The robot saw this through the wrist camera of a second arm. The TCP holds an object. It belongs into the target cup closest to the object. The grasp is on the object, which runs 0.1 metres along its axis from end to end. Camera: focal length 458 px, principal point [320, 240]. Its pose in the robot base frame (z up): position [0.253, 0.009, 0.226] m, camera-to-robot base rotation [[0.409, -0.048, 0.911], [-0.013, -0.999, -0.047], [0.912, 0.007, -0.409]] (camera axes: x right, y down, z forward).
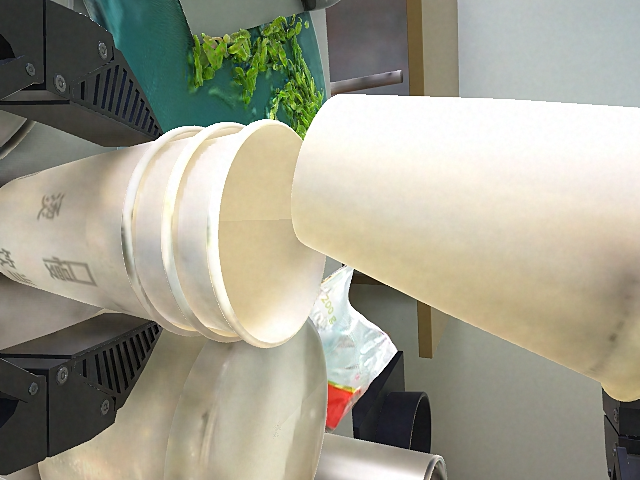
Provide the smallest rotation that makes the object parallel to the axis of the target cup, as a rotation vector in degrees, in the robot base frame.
[-16, -2, 0]

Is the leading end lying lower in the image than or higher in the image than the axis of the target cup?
higher

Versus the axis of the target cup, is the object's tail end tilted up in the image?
no

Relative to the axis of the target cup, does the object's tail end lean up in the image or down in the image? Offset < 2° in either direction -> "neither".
down

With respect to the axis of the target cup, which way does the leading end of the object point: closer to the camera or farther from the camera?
closer

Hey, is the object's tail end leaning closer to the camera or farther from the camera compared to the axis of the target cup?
farther

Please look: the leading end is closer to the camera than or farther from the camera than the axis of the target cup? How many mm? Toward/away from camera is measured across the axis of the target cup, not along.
farther, 3 mm

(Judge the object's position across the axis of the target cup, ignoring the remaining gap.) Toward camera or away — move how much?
3 mm toward the camera.

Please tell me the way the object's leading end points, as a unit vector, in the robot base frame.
[-0.04, 0.27, -0.96]

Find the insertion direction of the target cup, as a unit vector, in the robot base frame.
[0.00, 0.00, -1.00]
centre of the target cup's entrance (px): [282, 234]
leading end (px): [327, 172]
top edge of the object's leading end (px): [345, 95]
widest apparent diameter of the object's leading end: 156 px
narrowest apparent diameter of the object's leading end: 58 px
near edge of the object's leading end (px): [294, 168]
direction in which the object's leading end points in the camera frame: [-0.90, -0.28, 0.35]
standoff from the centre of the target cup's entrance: 17 mm
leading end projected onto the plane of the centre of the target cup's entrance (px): [284, 174]
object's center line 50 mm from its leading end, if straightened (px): [481, 163]
